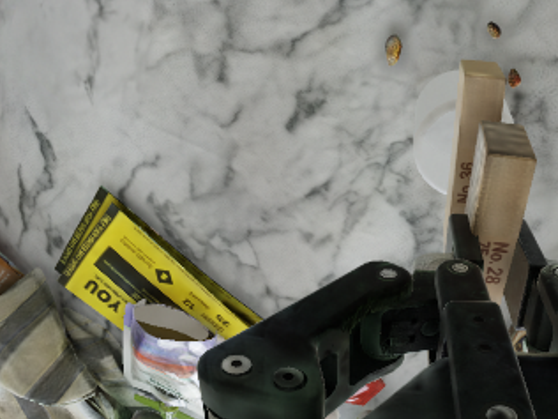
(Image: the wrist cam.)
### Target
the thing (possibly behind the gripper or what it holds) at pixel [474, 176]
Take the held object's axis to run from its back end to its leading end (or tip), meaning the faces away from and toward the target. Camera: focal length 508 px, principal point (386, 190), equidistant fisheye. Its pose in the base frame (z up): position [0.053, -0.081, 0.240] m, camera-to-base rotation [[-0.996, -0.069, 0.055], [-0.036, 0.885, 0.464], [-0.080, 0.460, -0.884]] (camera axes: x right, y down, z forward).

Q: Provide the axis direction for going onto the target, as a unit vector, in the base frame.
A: [0.00, 0.00, -1.00]
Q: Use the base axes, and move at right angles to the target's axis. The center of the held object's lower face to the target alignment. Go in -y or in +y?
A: -y
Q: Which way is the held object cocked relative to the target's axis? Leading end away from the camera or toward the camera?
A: Toward
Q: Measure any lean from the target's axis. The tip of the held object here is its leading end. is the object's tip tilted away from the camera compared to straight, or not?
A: no
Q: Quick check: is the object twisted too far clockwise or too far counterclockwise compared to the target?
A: clockwise
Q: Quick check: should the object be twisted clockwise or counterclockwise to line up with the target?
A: counterclockwise
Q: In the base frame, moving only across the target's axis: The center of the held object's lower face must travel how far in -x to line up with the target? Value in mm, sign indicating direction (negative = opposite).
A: -4
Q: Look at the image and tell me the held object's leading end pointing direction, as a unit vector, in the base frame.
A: [0.00, -0.05, -1.00]
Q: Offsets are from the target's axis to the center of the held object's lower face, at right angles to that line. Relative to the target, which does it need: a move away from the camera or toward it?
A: toward
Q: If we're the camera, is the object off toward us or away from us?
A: away from us
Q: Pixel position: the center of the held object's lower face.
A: (483, 219)
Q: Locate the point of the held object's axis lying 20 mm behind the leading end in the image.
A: (488, 253)
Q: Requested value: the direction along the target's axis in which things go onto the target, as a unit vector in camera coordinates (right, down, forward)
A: [0.08, -0.46, 0.88]
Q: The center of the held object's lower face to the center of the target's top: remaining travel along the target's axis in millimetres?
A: 12 mm
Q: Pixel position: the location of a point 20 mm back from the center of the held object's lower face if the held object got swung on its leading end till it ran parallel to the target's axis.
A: (488, 251)
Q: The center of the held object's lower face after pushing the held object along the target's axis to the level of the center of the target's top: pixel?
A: (480, 202)
